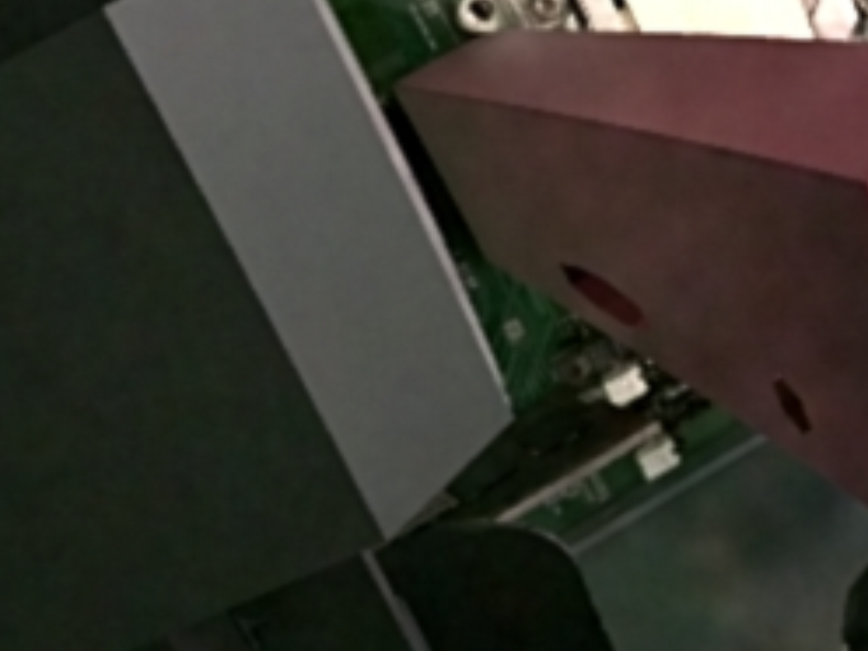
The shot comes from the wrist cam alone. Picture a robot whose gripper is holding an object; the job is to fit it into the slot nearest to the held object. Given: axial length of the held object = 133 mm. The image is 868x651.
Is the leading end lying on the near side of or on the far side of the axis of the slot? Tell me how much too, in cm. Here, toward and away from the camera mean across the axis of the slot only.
Hard to tell from this view: somewhere between 0.10 cm to the far side and 1.20 cm to the far side. I'd look again from closer, or from another side.

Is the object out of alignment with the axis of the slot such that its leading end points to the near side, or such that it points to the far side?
Far side

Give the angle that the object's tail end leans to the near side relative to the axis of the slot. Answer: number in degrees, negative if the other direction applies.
8
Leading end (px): (611, 403)
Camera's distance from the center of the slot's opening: 21.2 cm
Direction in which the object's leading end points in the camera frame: [0.86, -0.51, 0.06]
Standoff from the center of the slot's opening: 0.73 cm
